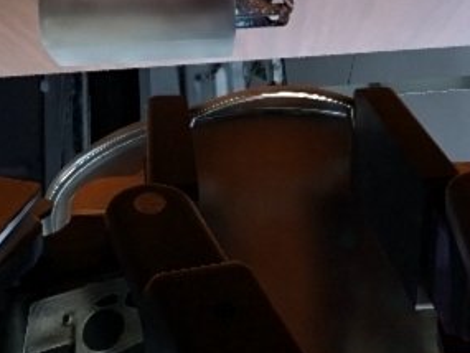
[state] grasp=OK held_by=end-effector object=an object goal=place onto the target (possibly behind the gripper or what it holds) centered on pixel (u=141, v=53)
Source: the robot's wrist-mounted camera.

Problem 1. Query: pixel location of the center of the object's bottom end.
(241, 205)
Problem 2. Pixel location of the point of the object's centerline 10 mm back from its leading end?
(247, 244)
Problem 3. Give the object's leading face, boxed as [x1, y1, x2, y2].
[42, 92, 443, 285]
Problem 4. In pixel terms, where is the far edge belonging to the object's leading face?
(242, 283)
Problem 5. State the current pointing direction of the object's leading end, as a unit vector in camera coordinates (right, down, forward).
[-0.06, -0.75, 0.66]
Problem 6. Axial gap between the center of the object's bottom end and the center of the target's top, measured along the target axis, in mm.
38.7 mm
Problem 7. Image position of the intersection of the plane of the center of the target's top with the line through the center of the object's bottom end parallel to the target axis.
(230, 48)
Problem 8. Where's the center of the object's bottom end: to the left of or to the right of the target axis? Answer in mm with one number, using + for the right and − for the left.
22.8
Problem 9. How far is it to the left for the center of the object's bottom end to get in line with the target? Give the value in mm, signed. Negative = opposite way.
22.8
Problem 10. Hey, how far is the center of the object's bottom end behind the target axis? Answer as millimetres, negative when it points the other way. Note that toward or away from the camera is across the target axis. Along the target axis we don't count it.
-1.0
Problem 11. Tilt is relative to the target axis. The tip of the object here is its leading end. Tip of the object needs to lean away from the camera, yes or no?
No
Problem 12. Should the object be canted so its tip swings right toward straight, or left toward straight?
Right
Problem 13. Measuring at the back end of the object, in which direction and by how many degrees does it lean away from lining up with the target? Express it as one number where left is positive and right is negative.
-2°
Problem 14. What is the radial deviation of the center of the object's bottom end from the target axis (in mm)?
22.8 mm
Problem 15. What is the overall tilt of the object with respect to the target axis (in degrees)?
24 degrees
